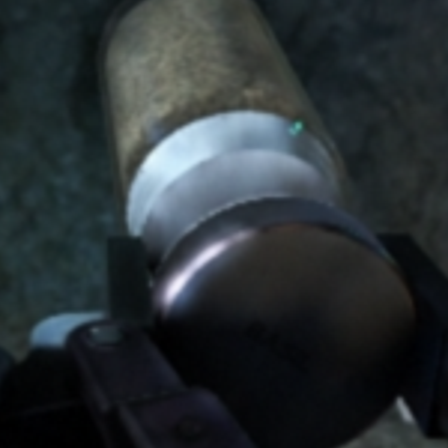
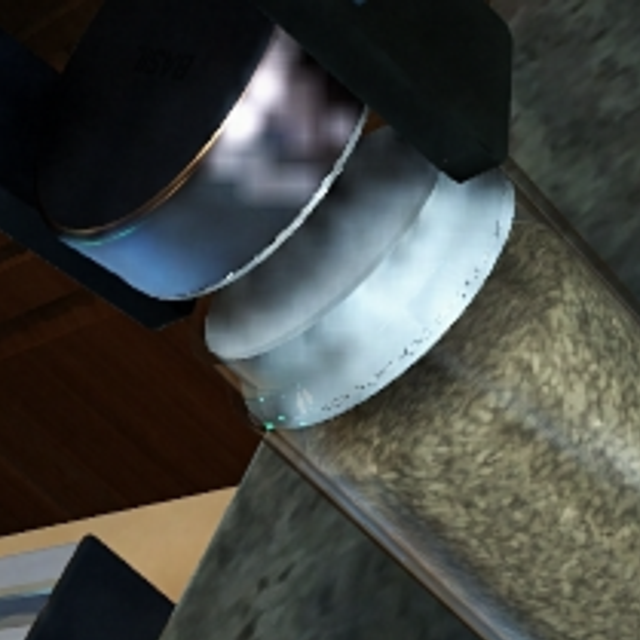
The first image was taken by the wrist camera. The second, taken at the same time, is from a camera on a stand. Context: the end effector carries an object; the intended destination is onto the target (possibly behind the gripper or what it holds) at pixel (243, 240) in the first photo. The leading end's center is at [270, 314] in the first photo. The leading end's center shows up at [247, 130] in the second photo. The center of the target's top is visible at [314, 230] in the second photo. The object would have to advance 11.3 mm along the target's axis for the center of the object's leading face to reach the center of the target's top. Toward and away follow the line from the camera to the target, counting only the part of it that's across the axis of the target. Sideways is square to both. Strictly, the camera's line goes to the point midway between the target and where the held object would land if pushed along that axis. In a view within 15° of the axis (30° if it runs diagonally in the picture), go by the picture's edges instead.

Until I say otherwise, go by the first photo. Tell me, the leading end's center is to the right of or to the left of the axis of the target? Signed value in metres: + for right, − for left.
0.0005
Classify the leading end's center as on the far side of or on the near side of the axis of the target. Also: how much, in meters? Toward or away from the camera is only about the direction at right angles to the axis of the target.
far side, 0.0087 m
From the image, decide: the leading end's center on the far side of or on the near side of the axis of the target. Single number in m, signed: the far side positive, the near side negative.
0.0087
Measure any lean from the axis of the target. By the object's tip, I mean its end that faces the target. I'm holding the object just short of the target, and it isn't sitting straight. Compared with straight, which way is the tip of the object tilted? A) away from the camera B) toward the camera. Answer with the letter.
A
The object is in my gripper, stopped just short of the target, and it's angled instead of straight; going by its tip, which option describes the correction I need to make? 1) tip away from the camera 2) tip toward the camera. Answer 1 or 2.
2
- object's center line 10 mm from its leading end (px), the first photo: [284, 340]
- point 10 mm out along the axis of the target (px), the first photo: [254, 274]
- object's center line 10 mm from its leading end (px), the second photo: [182, 84]
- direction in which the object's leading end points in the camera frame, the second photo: [0.68, 0.39, 0.62]
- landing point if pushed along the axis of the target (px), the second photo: [311, 197]
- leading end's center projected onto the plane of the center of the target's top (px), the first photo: [257, 274]
